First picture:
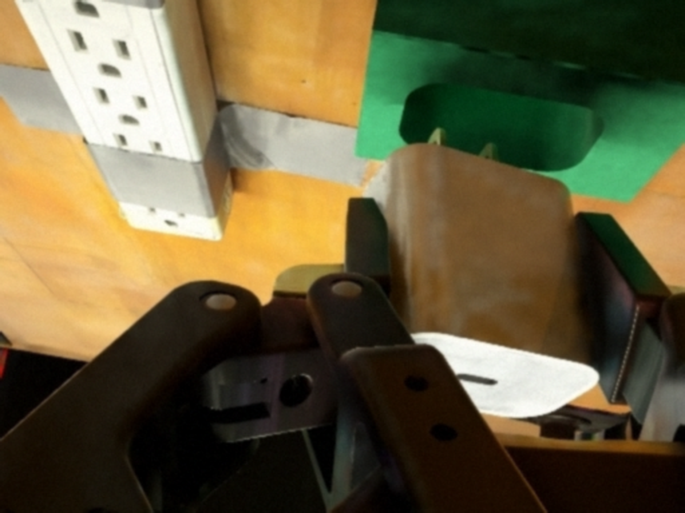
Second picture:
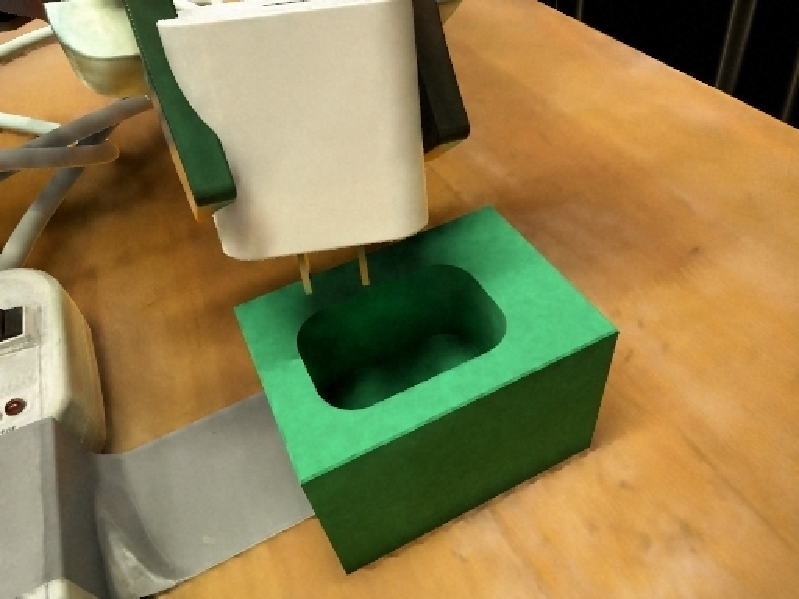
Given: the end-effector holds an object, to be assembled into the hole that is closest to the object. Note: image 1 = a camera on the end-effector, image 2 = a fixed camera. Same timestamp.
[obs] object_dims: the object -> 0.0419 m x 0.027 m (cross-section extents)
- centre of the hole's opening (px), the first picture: (497, 130)
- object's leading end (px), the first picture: (461, 141)
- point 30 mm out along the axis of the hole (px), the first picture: (485, 244)
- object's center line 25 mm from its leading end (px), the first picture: (467, 232)
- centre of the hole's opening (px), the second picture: (400, 329)
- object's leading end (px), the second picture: (337, 286)
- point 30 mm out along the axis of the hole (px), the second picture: (383, 230)
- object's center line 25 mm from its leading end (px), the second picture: (319, 181)
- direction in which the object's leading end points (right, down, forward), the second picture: [0.09, 0.83, 0.54]
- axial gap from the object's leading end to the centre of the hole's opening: 10.6 mm
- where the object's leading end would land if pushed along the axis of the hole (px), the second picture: (346, 317)
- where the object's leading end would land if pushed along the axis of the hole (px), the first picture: (466, 100)

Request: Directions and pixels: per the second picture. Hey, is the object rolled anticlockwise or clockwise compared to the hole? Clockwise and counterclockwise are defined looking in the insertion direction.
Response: clockwise

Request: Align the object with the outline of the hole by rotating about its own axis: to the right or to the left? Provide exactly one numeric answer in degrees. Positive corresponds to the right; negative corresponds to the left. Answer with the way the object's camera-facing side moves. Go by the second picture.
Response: 17

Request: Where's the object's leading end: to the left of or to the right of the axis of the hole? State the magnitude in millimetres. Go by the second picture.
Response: 11.8 mm left

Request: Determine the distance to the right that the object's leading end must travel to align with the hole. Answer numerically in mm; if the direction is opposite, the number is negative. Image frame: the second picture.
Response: 11.8

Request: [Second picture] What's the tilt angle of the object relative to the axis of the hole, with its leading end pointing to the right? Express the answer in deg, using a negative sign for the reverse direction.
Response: -3

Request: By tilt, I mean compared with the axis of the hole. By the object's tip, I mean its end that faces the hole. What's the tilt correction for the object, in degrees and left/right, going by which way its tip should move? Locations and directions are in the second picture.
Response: 3° right

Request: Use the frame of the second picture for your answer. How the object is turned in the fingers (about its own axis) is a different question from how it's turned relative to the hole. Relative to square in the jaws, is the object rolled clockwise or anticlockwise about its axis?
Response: clockwise

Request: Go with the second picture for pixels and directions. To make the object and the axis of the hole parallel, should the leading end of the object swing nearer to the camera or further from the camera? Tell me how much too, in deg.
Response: 13° further

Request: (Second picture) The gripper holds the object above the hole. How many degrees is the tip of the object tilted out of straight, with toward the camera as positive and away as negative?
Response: +13°

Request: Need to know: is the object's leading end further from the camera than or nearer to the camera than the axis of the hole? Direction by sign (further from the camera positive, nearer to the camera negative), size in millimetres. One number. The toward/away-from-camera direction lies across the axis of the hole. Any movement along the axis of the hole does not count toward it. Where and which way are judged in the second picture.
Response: 7.6

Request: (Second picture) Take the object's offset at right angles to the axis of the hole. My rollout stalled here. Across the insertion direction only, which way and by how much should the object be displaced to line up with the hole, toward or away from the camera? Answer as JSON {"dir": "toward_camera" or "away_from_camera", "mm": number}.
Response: {"dir": "toward_camera", "mm": 7.6}
